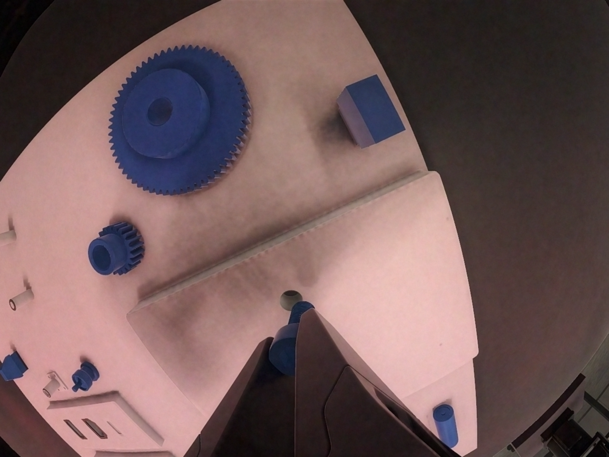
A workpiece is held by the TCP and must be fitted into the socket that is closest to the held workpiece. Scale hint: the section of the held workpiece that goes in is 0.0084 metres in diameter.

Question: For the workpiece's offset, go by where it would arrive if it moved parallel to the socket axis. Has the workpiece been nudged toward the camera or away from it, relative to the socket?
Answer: Toward it
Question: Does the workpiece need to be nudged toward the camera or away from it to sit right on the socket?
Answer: Away from it
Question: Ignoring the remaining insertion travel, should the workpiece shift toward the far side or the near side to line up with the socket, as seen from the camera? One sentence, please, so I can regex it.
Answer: It should shift toward the far side.
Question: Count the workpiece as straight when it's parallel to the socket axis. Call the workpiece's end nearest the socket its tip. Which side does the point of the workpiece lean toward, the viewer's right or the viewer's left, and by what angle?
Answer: The viewer's right, 8°
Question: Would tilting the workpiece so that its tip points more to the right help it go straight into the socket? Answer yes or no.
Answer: no
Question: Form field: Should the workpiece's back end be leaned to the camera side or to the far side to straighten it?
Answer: The back end should be leaned 3° to the far side.
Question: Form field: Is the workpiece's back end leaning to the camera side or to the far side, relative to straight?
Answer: The back end leans 3° to the camera side.
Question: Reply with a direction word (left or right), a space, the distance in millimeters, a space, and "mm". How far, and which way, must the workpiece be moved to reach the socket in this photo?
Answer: left 4.2 mm
